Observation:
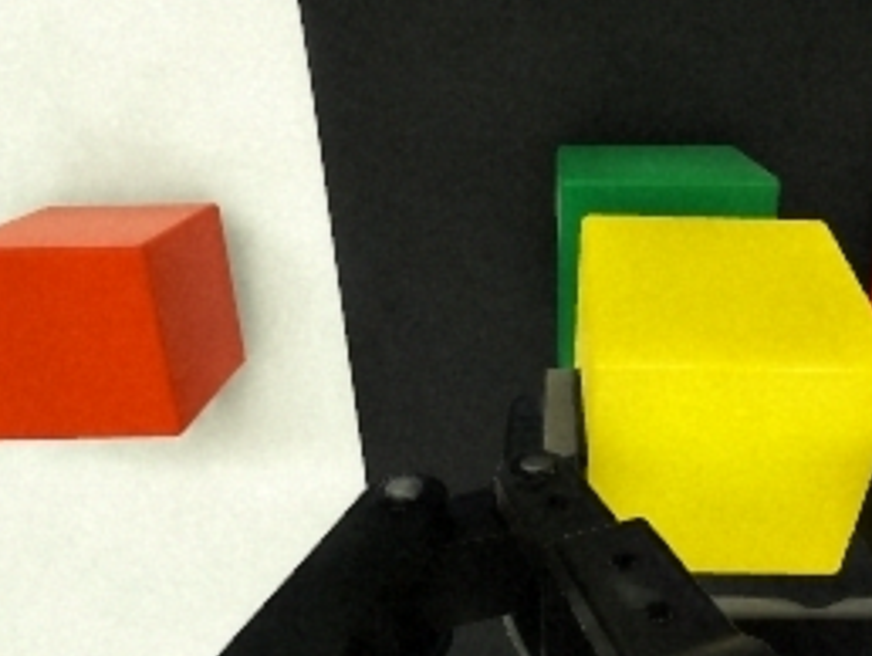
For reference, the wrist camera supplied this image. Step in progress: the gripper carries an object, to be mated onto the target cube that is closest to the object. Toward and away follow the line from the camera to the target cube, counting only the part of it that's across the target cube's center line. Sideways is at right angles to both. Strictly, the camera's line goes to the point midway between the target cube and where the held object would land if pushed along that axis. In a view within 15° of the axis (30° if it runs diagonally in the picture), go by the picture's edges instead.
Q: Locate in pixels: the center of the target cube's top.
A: (665, 285)

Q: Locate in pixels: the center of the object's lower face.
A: (689, 316)

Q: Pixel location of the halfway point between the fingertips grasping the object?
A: (699, 407)

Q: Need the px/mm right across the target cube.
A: 4.3

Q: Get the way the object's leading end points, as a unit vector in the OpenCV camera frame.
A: [-0.01, -0.59, 0.81]

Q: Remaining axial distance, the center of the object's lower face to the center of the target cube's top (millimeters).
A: 13.6 mm

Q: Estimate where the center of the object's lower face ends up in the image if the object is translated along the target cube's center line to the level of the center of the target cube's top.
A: (680, 296)

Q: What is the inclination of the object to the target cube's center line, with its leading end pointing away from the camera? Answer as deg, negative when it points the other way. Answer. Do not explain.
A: -13

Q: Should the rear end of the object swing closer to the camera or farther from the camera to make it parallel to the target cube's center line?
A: Closer

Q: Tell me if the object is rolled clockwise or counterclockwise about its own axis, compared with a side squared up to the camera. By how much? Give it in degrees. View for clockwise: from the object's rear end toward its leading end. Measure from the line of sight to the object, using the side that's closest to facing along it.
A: Clockwise, 18°

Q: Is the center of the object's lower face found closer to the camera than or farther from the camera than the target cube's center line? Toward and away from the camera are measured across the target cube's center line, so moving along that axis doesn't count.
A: Farther

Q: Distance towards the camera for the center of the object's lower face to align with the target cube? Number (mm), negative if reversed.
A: 4.0

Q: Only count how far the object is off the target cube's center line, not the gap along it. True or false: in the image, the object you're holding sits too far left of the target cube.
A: False

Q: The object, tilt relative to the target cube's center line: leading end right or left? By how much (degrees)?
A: Right, 7°
